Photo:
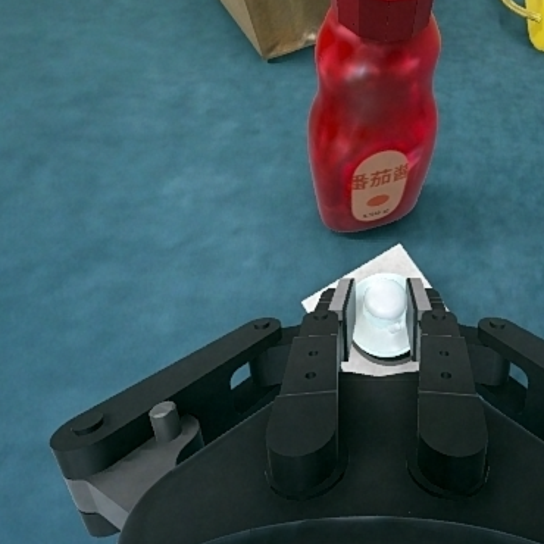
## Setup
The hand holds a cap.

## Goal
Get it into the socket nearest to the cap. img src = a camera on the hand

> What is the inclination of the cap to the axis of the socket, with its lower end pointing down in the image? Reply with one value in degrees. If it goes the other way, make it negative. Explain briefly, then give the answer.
Lower end at (386, 318)
30 mm back along its center line: (385, 301)
If it were straight, that would be at (392, 304)
The difference has a component of 3.8 px up in the image
At about 2.11 px/mm, that's 3.8 / 2.11 = 1.8 mm
Its top leans asin(1.8 / 30) = 3° that way, so its lower end points down in the image
=> 3

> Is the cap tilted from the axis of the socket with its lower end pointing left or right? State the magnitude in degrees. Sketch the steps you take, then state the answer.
Lower end at (386, 318)
30 mm back along its center line: (385, 301)
If it were straight, that would be at (392, 304)
The difference has a component of 6.7 px left
At about 2.16 px/mm, that's 6.7 / 2.16 = 3.1 mm
Its top leans asin(3.1 / 30) = 6° that way, so its lower end points right
=> 6° right

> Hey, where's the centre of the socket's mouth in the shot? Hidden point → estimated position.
(389, 320)

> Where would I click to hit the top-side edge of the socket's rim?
(389, 283)

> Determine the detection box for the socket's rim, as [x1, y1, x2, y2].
[350, 283, 428, 361]

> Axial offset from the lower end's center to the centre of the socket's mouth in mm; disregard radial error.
Hard to tell from nearly end-on: about 0 to 20 mm. A side view would settle it.

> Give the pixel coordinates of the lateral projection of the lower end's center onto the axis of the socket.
(390, 319)

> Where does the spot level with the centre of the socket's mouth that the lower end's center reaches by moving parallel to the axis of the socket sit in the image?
(385, 319)
